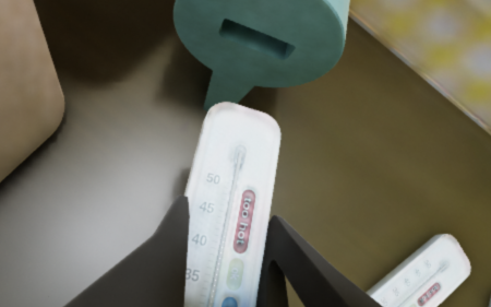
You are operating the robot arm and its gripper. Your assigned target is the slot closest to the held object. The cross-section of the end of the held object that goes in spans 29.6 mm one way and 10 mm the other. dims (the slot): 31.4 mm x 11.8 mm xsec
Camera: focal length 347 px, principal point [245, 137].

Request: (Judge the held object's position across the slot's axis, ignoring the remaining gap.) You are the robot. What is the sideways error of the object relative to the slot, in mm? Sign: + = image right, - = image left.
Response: +2 mm

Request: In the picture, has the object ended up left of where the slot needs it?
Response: No

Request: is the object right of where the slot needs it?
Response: yes

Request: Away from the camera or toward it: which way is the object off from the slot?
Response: away

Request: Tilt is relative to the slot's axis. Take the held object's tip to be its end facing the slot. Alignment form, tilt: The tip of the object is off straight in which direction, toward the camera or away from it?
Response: The tip is off straight by 2° away from the camera.

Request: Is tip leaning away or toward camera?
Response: away

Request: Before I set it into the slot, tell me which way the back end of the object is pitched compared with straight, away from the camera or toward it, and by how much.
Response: Toward the camera by 2°
